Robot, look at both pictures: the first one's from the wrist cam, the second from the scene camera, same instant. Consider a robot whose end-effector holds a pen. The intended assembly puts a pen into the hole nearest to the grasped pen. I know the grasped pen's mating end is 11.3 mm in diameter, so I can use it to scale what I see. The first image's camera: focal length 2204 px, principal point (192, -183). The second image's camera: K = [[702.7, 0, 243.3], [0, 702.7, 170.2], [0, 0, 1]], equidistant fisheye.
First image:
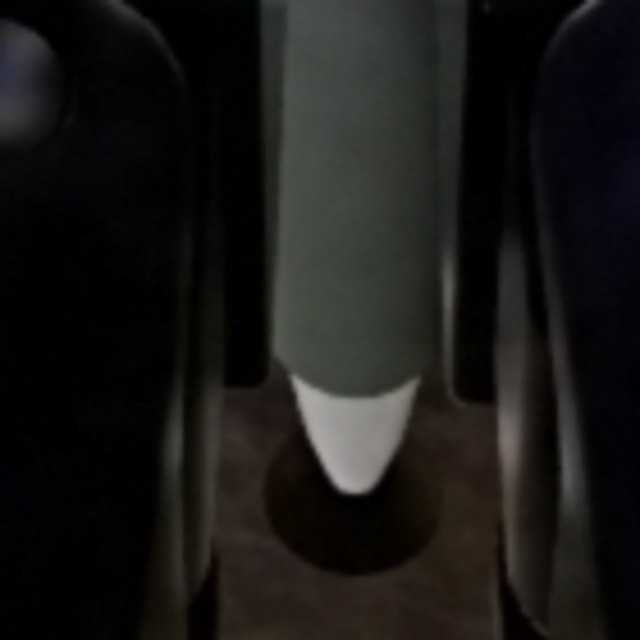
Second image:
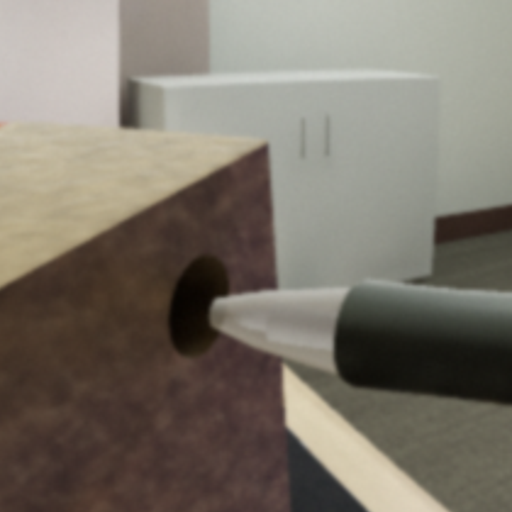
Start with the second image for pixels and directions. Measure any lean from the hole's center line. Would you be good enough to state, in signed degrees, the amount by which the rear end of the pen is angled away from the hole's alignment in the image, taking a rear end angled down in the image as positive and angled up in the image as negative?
-4°

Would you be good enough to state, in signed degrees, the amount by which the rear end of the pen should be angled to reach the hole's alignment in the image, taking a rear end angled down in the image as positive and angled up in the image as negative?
+4°

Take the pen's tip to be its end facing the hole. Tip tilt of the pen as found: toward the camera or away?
As found, the tip is tilted 2° away from the camera.

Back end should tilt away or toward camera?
away

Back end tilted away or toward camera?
toward
